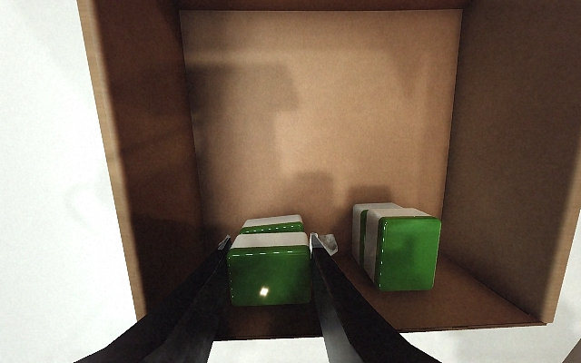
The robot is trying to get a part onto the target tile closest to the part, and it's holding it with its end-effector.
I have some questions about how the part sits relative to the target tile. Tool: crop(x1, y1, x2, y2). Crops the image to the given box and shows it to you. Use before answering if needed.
crop(200, 180, 330, 310)
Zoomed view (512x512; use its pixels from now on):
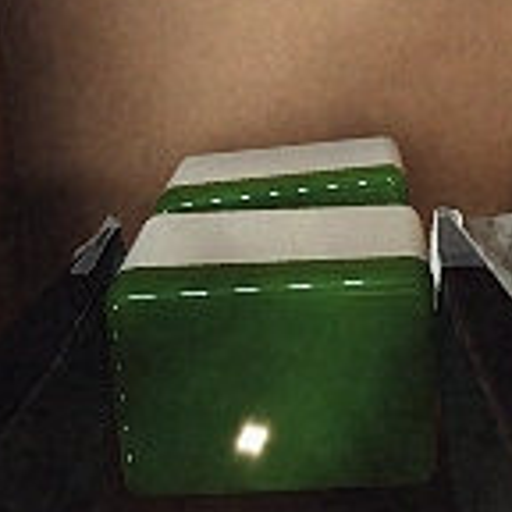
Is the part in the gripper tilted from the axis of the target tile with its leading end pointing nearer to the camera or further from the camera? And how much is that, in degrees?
3 deg nearer
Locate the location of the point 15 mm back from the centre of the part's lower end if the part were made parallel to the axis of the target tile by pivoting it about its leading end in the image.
(279, 355)
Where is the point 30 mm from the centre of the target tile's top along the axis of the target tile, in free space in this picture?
(272, 403)
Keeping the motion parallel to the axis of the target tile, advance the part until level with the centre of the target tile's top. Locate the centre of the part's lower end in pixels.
(289, 276)
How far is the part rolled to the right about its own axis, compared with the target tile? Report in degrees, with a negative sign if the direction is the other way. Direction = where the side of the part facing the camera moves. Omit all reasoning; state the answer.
3
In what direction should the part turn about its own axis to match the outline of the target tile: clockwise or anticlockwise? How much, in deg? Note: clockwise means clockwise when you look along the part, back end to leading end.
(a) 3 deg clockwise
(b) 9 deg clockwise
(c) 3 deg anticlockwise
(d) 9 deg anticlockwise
c
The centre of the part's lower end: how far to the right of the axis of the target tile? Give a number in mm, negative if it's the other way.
0
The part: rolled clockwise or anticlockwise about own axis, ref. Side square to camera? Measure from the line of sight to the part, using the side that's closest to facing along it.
Anticlockwise
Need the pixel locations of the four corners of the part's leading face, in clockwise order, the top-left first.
(145, 210), (417, 199), (419, 375), (163, 386)
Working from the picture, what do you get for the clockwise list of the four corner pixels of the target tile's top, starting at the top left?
(150, 201), (406, 176), (421, 350), (176, 374)
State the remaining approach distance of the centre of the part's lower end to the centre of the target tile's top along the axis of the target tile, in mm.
6 mm
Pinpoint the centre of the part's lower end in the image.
(287, 295)
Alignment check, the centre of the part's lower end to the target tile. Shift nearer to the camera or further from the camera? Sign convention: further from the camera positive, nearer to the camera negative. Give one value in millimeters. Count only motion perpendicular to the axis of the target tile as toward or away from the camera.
0
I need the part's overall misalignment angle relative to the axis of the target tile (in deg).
3
